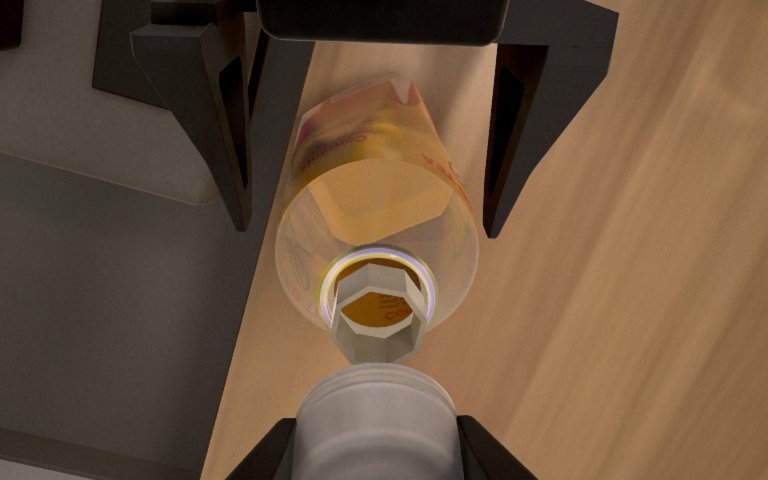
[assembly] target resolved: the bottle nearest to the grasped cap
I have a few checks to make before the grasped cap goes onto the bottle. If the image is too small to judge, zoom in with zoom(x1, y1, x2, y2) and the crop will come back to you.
zoom(150, 130, 500, 480)
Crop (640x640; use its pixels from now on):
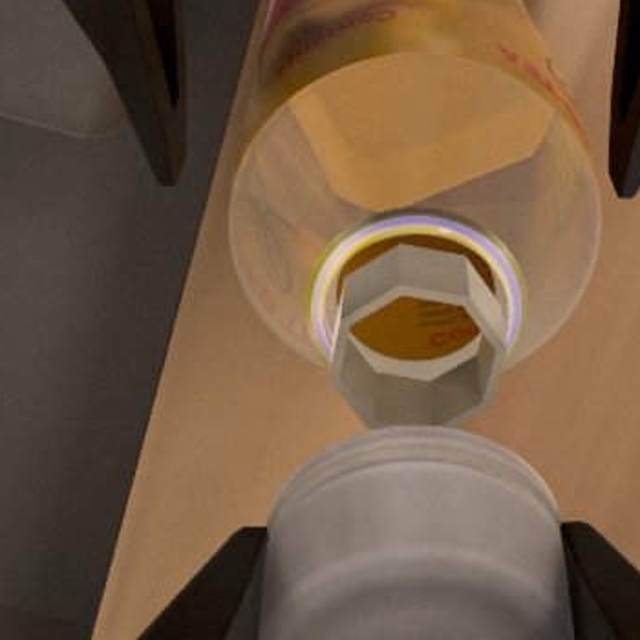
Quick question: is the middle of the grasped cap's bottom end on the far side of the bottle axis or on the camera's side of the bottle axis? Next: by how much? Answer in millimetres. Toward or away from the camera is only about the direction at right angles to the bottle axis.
2.3 mm to the camera's side
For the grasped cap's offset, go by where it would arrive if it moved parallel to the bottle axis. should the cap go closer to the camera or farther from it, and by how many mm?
farther from the camera, 2.3 mm
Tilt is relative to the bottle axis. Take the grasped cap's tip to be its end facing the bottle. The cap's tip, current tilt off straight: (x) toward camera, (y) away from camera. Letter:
x
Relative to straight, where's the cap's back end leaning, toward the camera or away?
It's leaning away from the camera.
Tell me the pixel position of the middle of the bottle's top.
[417, 364]
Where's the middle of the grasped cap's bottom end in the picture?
[413, 541]
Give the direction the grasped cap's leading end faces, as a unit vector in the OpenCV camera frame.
[-0.03, -0.48, 0.88]
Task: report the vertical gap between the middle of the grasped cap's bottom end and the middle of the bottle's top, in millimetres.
37.4
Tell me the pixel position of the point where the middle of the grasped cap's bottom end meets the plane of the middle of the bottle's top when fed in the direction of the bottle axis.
[411, 349]
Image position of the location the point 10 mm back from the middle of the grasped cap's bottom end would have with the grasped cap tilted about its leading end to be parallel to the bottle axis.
[414, 613]
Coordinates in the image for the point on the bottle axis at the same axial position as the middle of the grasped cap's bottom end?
[421, 559]
